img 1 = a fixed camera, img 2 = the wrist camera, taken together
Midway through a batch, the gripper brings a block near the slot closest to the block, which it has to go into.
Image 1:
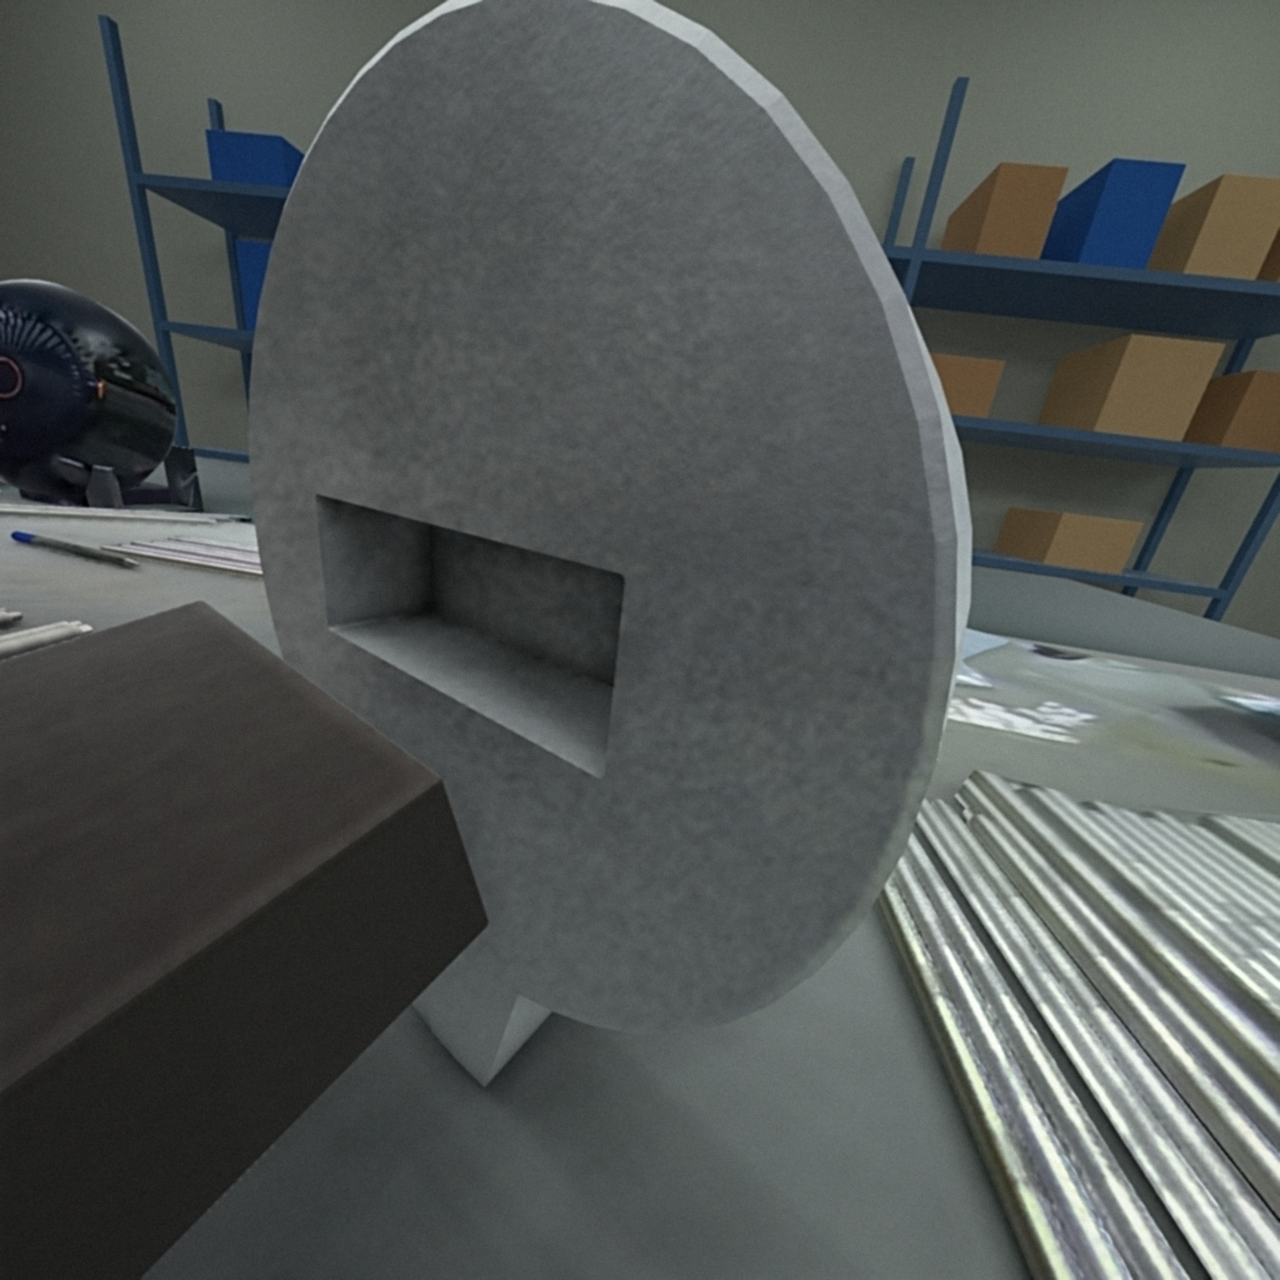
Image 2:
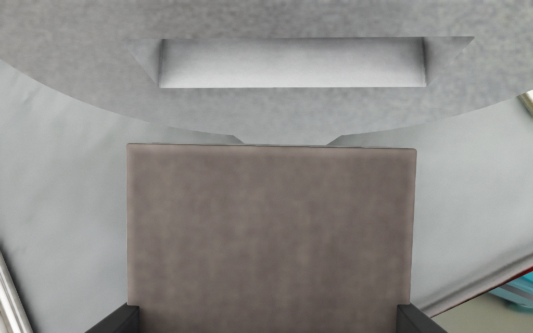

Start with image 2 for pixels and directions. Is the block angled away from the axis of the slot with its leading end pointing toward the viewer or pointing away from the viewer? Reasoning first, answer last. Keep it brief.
If it were straight, the block would be seen about 77° from end-on
It's seen about 91° from end-on
Its back end leans 91 - 77 = 14° away from the viewer, so its leading end points toward the viewer
=> toward
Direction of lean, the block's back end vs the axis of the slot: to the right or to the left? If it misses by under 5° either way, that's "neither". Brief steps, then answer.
Leading end at [270, 144]
30 mm back along its center line: [268, 254]
If it were straight, that would be at [270, 260]
The difference has a component of 2.2 px to the left
At about 3.8 px/mm, that's 2.2 / 3.8 = 0.6 mm
Its back end leans asin(0.6 / 30) = 1° that way, so its leading end points to the right
=> neither
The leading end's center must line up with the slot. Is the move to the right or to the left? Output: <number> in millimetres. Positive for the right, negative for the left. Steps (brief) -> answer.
Leading end at [270, 144], slot at [292, 66]
Gap along the axis ≈ 14.3 mm
Pushed straight in, it lands at [271, 94]
Its miss has a component of 21.3 px to the left
Scale that way ≈ 3.99 px/mm
Offset = 21.3 / 3.99 = 5.3 mm
=> 5.3
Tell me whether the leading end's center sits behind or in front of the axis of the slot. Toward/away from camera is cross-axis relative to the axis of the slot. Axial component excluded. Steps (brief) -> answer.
Image 2: leading end at [270, 144], slot at [292, 66]
Image 1: leading end at [323, 734], slot at [432, 610]
Let g be the gap along the axis, d the offset away from image 2's camera, and s the offset to the right in image 2
s ≈ -5.4 mm
In image 2 it looks 20.3 mm out along the axis: 0.91 g + 0.42 d + 0.01 s = 20.3
In image 1 it looks 14.8 mm across the axis (down is positive): 0.94 d + 0.34 s = 14.8
Solving: g = 14.2 mm, d = 17.7 mm
=> behind
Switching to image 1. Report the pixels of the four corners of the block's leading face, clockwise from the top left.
[202, 597], [444, 776], [492, 924], [265, 713]
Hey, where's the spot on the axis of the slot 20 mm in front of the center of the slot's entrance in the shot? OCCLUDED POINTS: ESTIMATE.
[277, 637]
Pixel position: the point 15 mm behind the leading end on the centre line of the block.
[198, 801]
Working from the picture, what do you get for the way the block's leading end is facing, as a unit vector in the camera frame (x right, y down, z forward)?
[0.60, -0.43, 0.68]
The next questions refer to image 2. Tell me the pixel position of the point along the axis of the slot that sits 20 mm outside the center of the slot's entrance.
[293, 151]
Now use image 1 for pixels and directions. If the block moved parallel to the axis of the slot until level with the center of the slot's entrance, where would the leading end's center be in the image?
[416, 703]
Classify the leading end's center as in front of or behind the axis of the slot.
behind
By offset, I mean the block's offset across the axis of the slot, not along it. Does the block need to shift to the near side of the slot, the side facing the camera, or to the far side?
near
